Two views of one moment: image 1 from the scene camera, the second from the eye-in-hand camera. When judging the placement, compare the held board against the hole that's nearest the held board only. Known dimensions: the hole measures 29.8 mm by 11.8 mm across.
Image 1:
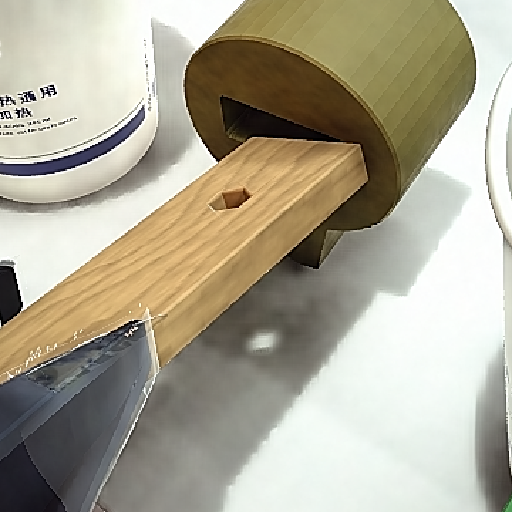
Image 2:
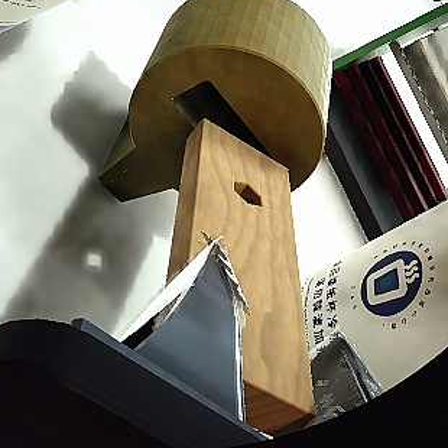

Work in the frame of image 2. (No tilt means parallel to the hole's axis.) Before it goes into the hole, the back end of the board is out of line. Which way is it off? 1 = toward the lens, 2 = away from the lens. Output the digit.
1
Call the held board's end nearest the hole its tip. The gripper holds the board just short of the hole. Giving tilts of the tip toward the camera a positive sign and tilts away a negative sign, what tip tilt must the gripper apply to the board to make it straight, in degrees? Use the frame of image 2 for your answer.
+12°
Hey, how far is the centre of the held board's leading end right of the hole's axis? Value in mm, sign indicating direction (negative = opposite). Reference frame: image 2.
+4.4
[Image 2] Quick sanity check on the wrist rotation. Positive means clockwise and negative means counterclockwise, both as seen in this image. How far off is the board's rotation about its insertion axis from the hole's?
-20°
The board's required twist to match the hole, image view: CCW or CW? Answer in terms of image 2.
CW
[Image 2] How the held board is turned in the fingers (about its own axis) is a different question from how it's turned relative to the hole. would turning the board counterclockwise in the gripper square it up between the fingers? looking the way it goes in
no
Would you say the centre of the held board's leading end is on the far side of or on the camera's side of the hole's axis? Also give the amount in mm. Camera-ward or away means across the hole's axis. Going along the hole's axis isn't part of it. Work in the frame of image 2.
Far side, 4.4 mm
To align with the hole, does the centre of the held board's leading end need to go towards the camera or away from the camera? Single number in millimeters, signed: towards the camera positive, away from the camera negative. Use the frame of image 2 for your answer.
+4.4
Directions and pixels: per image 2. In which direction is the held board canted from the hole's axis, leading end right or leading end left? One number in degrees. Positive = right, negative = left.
-6
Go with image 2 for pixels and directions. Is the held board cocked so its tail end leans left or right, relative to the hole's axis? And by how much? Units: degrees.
Right, 6°
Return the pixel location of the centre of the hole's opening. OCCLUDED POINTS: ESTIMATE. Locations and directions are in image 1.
[285, 140]
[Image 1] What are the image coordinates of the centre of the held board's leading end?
[309, 156]
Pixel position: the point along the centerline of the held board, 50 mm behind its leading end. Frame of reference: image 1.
[139, 297]
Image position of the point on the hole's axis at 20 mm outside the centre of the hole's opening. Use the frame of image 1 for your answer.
[229, 208]
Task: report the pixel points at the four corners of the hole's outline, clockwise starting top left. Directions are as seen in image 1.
[219, 94], [352, 144], [353, 186], [225, 135]
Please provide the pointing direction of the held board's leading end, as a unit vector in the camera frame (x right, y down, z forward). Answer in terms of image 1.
[0.63, -0.45, 0.63]
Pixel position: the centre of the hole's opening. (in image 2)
[225, 133]
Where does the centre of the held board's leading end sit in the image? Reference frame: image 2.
[238, 154]
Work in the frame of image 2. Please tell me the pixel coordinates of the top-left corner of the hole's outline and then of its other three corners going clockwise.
[169, 99], [208, 78], [278, 165], [241, 182]
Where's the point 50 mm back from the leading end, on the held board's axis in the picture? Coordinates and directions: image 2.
[236, 278]
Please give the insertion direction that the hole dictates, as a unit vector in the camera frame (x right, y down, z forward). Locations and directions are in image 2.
[0.10, -0.55, 0.83]
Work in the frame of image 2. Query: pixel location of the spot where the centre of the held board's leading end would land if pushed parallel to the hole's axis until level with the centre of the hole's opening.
[238, 151]
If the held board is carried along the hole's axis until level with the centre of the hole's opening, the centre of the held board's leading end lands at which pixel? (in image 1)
[313, 152]
